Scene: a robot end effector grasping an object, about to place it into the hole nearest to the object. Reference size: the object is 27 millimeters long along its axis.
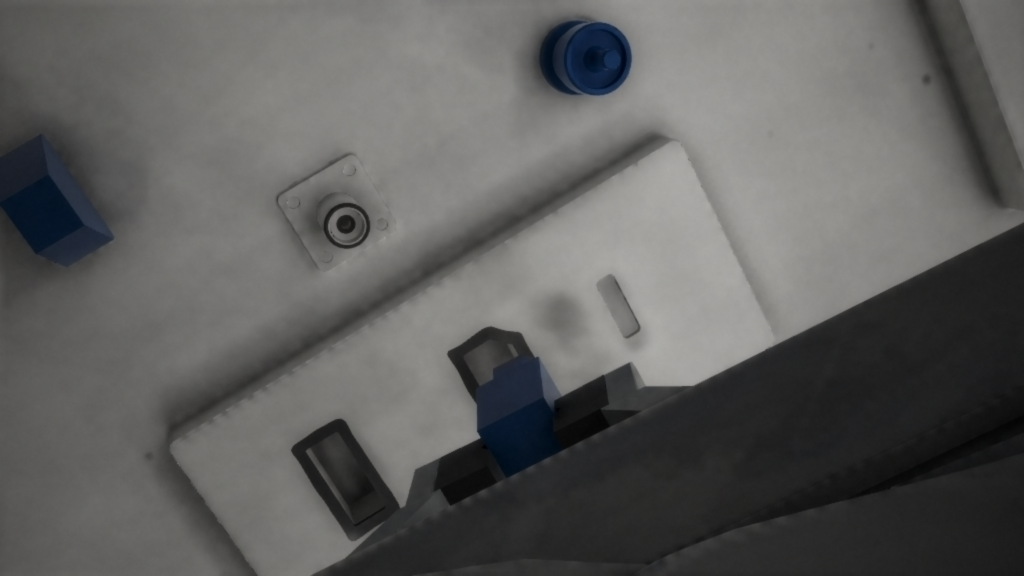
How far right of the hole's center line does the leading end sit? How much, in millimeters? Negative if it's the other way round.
-0.4
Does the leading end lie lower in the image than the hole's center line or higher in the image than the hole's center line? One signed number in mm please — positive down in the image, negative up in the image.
-3.9
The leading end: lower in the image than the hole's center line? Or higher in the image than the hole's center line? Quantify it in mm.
3.9 mm higher
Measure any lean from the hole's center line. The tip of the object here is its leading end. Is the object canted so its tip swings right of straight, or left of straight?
Right
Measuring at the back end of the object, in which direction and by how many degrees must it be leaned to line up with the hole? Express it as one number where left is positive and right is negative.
-13°
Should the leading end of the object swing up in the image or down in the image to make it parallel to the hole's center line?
down
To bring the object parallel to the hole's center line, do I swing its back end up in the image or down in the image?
up
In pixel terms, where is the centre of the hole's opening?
[505, 380]
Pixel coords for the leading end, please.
[534, 396]
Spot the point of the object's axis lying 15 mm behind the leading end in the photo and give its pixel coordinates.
[538, 433]
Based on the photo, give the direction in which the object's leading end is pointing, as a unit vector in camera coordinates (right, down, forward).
[-0.03, -0.32, 0.95]
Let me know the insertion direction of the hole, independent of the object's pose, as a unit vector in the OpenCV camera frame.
[-0.25, -0.21, 0.94]
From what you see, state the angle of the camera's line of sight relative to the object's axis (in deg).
24
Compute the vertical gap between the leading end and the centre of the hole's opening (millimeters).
23.1
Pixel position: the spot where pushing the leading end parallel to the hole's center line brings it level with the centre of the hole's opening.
[502, 362]
